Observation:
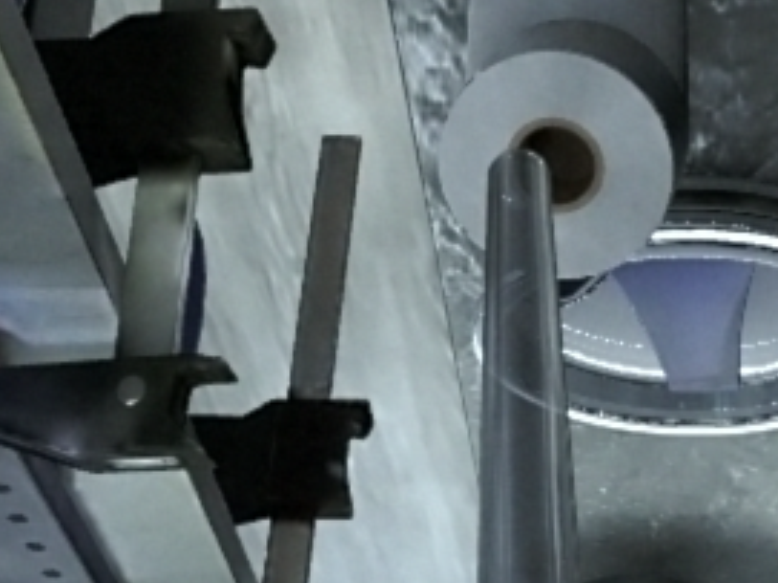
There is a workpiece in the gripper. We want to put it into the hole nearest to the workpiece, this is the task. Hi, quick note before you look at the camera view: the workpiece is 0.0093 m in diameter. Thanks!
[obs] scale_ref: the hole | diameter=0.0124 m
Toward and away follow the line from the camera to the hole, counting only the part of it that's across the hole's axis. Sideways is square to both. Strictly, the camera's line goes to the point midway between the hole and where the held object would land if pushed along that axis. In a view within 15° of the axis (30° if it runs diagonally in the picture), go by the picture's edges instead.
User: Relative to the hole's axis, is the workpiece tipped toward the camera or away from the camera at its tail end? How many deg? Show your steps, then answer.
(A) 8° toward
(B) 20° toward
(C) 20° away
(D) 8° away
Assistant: Leading end at [518, 178]
50 mm back along its center line: [521, 283]
If it were straight, that would be at [445, 297]
The difference has a component of 48.4 px toward the camera
At about 7.29 px/mm, that's 48.4 / 7.29 = 6.6 mm
Its tail end leans asin(6.6 / 50) = 8° that way, so its leading end points away from the camera
Answer: A

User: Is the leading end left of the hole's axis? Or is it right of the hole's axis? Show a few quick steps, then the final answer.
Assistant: Leading end at [518, 178], hole at [554, 165]
Gap along the axis ≈ 6.9 mm
Pushed straight in, it lands at [526, 164]
Its miss has a component of 24.1 px left
Scale that way ≈ 6.68 px/mm
Offset = 24.1 / 6.68 = 3.6 mm
Answer: left

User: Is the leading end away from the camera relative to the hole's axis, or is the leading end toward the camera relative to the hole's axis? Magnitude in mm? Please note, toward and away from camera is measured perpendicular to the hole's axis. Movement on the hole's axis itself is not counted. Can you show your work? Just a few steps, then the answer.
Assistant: Leading end at [518, 178], hole at [554, 165]
Gap along the axis ≈ 6.9 mm
Pushed straight in, it lands at [526, 164]
Its miss has a component of 13.5 px away from the camera
Scale that way ≈ 6.25 px/mm
Offset = 13.5 / 6.25 = 2.2 mm
Answer: away, 2.2 mm

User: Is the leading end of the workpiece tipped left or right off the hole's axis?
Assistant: left
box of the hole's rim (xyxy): [513, 126, 595, 205]
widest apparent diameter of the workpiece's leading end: 63 px
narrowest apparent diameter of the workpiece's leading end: 60 px
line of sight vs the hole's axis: 20°
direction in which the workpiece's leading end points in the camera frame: [0.06, -0.18, 0.98]
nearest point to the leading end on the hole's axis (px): [546, 179]
